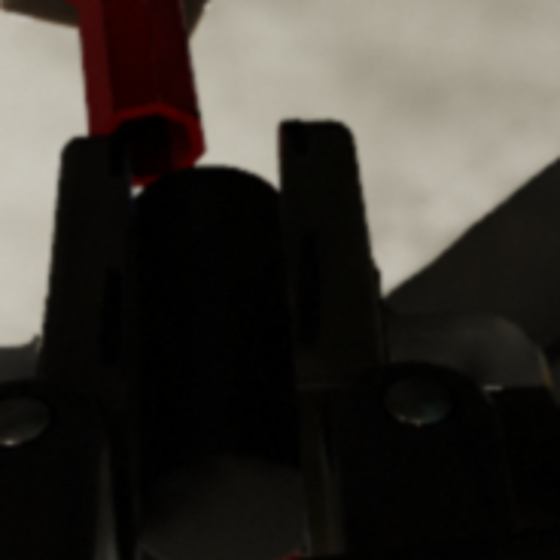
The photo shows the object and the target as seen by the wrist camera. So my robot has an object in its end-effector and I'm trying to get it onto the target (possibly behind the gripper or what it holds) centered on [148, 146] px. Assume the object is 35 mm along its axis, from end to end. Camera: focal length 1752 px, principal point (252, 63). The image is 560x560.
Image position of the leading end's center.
(206, 224)

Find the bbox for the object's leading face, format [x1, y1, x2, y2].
[121, 162, 290, 281]

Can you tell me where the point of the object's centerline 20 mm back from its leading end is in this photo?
(218, 380)

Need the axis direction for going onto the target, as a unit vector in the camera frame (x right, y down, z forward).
[-0.13, -0.66, 0.74]

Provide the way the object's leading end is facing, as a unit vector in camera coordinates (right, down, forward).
[-0.07, -0.64, 0.76]

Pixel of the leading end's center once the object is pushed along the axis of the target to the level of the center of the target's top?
(190, 120)

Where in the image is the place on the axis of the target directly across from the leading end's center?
(161, 251)

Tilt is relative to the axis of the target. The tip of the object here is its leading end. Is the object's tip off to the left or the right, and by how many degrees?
The right, 3°

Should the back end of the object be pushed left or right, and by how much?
Right, 3°

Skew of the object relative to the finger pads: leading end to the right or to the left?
left

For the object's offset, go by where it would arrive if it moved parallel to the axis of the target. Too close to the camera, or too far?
Too close.

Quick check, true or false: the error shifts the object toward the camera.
True

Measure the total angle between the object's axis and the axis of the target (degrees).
4
